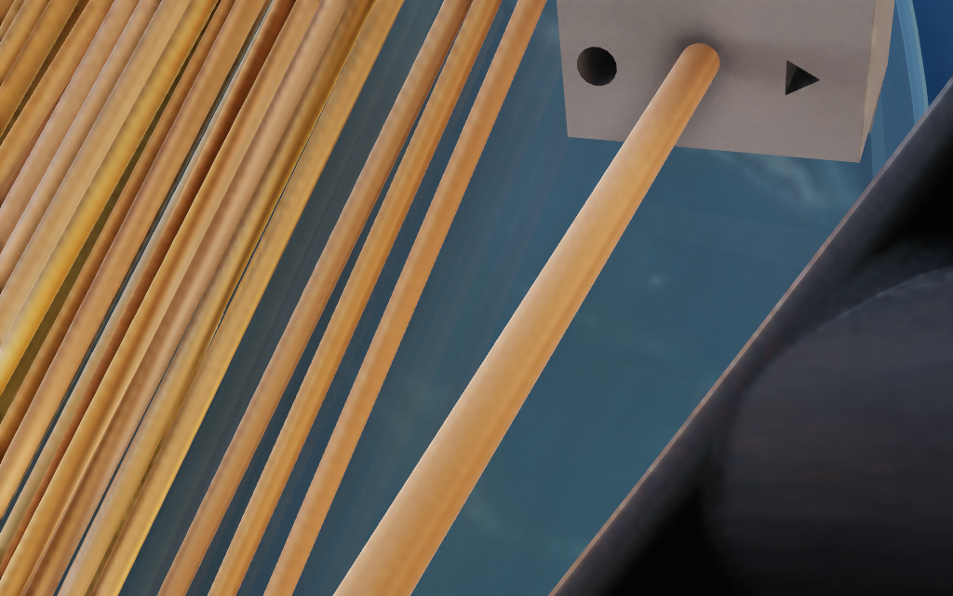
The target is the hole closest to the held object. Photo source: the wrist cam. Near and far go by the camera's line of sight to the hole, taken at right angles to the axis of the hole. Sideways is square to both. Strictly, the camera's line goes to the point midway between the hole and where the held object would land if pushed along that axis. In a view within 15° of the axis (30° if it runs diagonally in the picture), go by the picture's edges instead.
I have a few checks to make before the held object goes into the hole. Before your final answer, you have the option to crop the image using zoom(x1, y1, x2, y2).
zoom(630, 0, 790, 160)
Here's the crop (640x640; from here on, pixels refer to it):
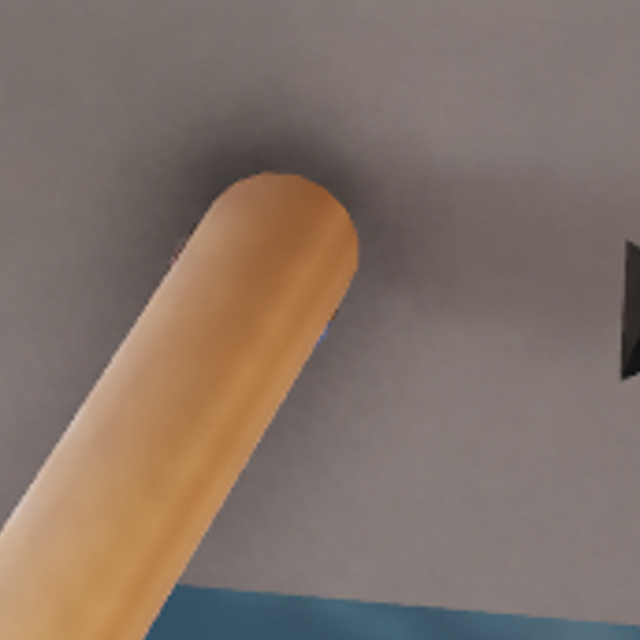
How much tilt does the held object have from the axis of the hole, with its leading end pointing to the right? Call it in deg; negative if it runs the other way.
0
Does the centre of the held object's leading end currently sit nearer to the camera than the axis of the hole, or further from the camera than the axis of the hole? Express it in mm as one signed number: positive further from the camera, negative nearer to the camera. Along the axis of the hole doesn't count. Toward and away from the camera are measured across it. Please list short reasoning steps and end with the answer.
Leading end at (282, 242), hole at (252, 289)
Gap along the axis ≈ 2.7 mm
Pushed straight in, it lands at (297, 217)
Its miss has a component of 84.5 px nearer to the camera
Scale that way ≈ 20.13 px/mm
Offset = 84.5 / 20.13 = 4.2 mm
Answer: -4.2
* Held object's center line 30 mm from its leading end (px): (88, 558)
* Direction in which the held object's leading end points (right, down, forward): [0.41, -0.58, 0.70]
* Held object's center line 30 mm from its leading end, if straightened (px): (97, 556)
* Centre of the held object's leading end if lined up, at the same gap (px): (237, 314)
